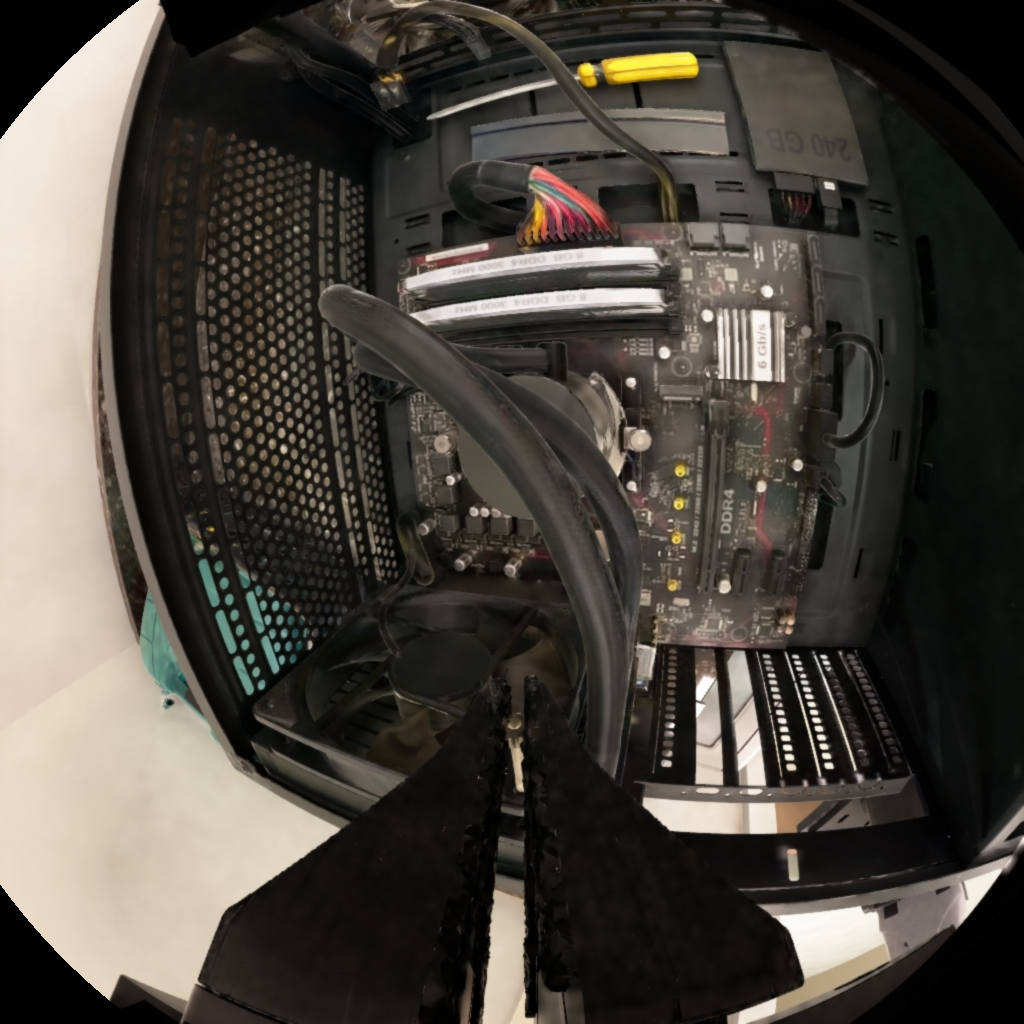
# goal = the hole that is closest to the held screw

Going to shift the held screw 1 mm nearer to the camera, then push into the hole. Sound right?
No. That move goes the wrong way. Tilt the held screw's rear end 11 degrees further from the camera, pivoting on its leading end. Move the held screw 1 mm further from the camera. Then push it straight in.
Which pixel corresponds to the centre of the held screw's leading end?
(522, 787)
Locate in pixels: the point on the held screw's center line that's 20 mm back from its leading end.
(518, 755)
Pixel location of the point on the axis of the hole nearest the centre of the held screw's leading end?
(520, 786)
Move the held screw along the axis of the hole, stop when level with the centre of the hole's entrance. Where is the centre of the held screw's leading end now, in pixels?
(522, 791)
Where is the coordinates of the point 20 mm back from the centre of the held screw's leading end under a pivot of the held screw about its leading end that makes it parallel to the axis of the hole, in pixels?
(518, 744)
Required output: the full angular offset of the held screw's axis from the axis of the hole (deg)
11
